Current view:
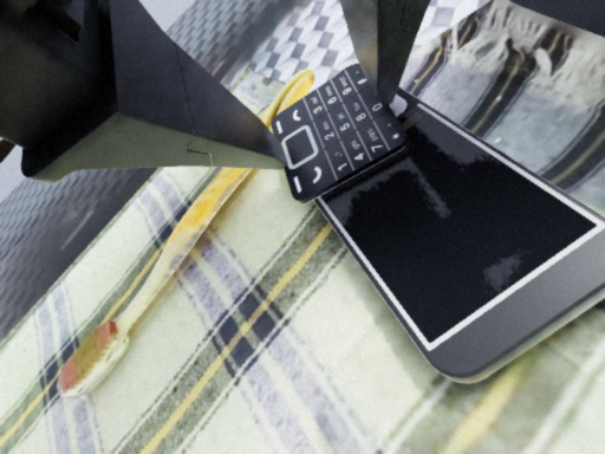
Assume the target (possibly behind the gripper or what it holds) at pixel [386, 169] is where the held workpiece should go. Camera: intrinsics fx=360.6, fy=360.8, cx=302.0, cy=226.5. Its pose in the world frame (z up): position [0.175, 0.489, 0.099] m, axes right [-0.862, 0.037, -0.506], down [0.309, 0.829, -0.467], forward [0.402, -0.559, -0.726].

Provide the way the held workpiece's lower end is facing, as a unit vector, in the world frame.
[0.02, -0.08, -1.00]
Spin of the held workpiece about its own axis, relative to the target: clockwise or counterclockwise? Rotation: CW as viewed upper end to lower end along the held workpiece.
clockwise
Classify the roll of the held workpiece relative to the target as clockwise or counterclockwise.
clockwise
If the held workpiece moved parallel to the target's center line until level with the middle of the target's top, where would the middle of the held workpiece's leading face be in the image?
(336, 137)
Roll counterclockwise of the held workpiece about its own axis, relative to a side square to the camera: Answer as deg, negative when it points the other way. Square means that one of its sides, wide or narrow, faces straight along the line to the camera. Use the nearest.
-7
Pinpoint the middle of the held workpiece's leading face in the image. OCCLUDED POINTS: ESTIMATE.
(332, 132)
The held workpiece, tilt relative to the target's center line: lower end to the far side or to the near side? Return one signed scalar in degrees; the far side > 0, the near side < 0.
+5
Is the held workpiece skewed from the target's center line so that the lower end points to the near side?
no
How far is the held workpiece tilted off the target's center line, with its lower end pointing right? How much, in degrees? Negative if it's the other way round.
0
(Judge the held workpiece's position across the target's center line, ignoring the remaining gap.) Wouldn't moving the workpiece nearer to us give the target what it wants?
Yes
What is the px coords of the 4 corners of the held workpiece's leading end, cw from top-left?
(272, 123), (362, 64), (412, 144), (298, 208)
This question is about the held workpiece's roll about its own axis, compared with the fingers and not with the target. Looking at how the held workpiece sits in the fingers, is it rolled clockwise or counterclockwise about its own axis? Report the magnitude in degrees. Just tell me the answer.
clockwise, 1 degree
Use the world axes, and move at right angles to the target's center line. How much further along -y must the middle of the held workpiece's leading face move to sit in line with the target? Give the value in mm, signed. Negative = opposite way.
-24
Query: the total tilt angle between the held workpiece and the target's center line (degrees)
5 degrees
